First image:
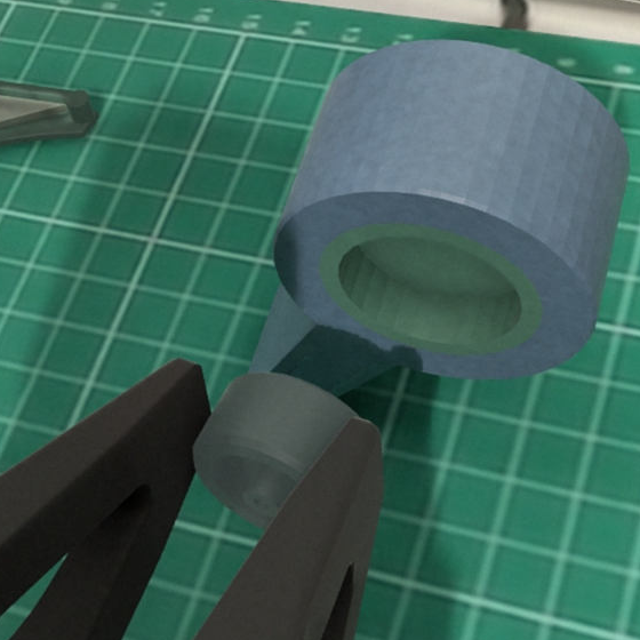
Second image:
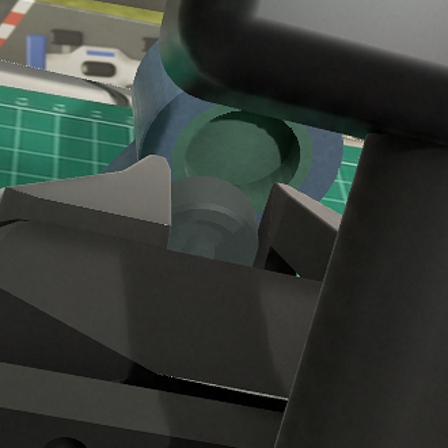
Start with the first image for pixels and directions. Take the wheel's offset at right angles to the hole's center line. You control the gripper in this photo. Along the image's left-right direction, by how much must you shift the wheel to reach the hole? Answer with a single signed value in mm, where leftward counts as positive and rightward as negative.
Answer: -10.0 mm

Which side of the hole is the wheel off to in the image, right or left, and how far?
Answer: Left, 10.0 mm

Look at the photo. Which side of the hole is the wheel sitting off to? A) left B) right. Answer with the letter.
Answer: A

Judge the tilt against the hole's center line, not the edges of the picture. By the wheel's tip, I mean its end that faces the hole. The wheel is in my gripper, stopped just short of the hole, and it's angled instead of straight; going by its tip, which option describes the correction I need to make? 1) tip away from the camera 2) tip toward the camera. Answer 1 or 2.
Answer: 2

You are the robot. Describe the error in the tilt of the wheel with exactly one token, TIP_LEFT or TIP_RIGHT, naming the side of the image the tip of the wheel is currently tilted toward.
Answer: TIP_RIGHT

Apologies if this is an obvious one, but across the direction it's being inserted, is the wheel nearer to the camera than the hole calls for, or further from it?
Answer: further
